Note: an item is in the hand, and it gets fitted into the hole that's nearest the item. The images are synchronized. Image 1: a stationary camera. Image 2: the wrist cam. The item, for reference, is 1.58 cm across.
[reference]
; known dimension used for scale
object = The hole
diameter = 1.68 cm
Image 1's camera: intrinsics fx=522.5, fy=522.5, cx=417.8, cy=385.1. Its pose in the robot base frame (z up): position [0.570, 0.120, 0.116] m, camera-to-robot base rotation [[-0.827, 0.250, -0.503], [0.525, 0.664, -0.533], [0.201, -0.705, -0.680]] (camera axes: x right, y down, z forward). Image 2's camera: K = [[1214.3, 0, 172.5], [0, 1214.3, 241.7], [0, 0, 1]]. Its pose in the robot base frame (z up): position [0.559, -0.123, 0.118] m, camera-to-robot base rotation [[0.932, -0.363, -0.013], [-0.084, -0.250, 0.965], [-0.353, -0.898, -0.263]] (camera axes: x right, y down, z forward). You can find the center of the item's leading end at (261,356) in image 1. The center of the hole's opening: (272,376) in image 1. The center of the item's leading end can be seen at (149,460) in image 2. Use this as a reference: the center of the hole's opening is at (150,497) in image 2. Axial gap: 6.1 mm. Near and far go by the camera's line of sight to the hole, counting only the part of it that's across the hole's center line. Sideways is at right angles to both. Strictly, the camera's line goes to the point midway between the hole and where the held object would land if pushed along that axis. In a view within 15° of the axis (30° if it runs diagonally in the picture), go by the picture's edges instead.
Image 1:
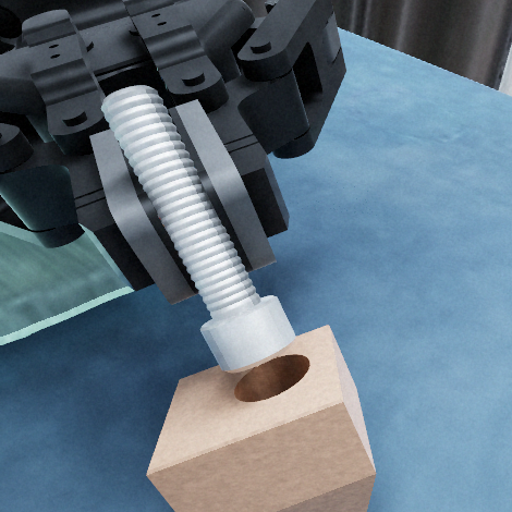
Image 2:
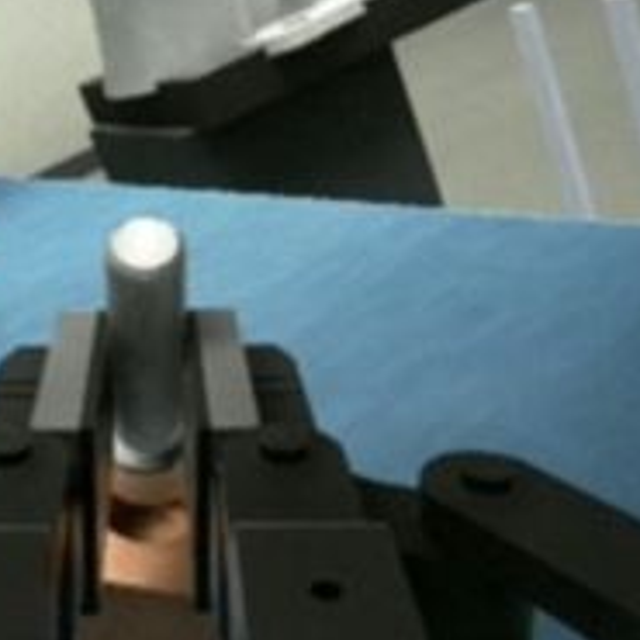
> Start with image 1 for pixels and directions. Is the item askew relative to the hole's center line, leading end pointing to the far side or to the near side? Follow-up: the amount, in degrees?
Near side, 12 degrees
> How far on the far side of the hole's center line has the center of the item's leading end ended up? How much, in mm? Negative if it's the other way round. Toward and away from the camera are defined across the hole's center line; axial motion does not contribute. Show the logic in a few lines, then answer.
Image 1: leading end at (261,356), hole at (272,376)
Image 2: leading end at (149,460), hole at (150,497)
Let g be the gap along the axis, d the offset away from image 1's camera, and s the offset to the right in image 1
s ≈ 0.0 mm
In image 1 it looks 4.7 mm out along the axis: 0.9 g + 0.43 d = 4.7
In image 2 it looks 5.4 mm out along the axis: 0.65 g - 0.76 d - 0.03 s = 5.4
Solving: g = 6.1 mm, d = -1.9 mm
Answer: -1.9
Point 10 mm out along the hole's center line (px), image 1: (250,336)
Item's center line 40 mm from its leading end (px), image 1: (156,153)
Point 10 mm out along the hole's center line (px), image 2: (150,451)
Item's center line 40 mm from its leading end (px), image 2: (146,293)
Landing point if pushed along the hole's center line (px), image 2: (149,488)
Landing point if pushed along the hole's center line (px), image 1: (274,380)
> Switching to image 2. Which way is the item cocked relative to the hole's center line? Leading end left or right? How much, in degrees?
0 degrees
